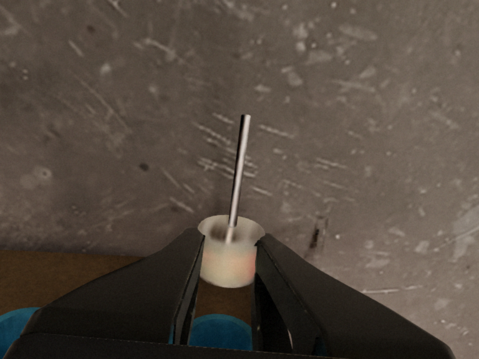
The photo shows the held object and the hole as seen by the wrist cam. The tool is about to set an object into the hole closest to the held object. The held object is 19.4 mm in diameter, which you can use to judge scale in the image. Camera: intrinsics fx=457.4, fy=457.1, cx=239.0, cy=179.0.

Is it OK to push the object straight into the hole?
Not yet. Swing the object's rear end 7.2° towards the camera, pivoting on its leading end. Shift the object 1.7 mm towards the camera. Then push it straight in.
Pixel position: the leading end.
(226, 272)
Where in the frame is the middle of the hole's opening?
(219, 341)
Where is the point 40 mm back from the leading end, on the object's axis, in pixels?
(242, 141)
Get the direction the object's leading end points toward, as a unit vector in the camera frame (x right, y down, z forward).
[-0.12, 0.95, 0.30]
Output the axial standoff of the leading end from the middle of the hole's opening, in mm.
25.0 mm
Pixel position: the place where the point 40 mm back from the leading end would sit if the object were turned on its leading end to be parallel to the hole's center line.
(241, 146)
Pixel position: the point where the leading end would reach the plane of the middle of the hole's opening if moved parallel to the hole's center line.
(218, 337)
